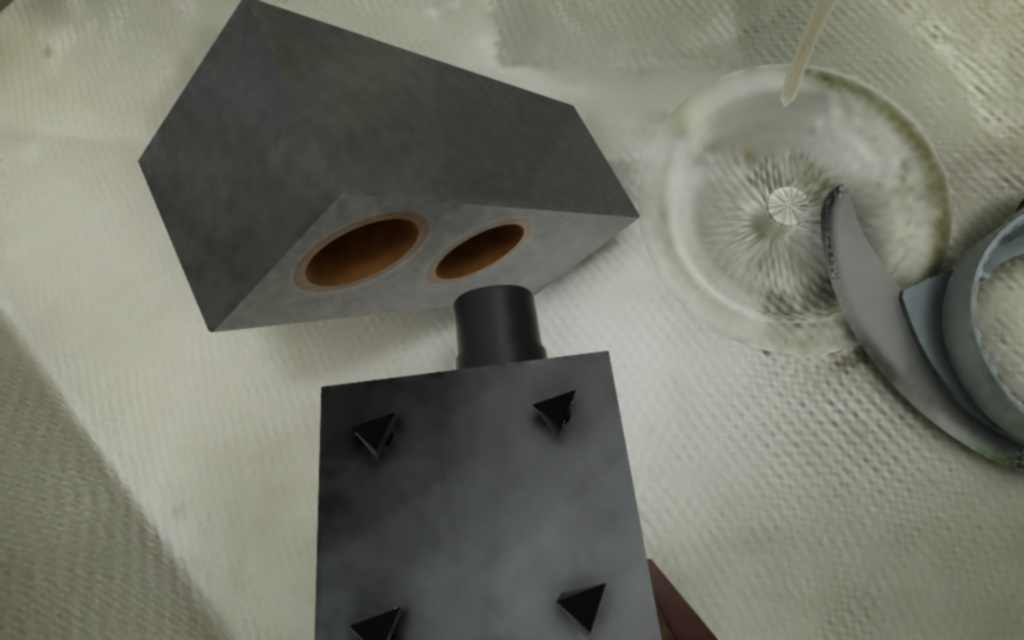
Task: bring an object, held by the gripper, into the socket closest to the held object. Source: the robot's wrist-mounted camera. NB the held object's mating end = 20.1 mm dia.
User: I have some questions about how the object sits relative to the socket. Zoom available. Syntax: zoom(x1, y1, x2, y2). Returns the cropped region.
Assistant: zoom(370, 170, 570, 370)
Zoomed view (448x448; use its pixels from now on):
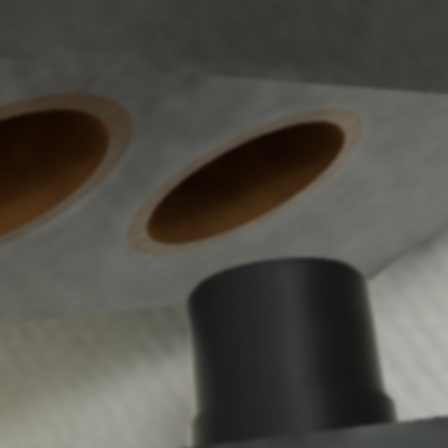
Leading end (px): (276, 284)
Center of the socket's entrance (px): (246, 185)
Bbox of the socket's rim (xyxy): [146, 121, 344, 243]
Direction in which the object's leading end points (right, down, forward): [-0.12, -0.96, 0.25]
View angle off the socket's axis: 71°
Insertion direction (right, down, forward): [-0.46, -0.86, 0.23]
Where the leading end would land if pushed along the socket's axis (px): (221, 181)
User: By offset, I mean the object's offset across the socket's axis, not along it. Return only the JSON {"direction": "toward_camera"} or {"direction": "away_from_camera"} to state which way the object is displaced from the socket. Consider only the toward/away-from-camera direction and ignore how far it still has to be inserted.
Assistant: {"direction": "toward_camera"}
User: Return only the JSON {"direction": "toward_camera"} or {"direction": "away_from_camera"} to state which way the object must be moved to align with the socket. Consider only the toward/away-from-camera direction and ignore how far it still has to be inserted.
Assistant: {"direction": "away_from_camera"}
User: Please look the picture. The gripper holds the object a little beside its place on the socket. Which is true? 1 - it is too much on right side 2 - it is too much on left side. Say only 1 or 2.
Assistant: 2
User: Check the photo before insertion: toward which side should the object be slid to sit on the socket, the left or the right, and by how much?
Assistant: The right, 2 mm
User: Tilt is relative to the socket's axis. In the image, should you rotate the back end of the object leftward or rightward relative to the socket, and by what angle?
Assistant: Rightward, 20°
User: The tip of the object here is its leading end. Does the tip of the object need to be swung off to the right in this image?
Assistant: No.
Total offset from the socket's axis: 5 mm
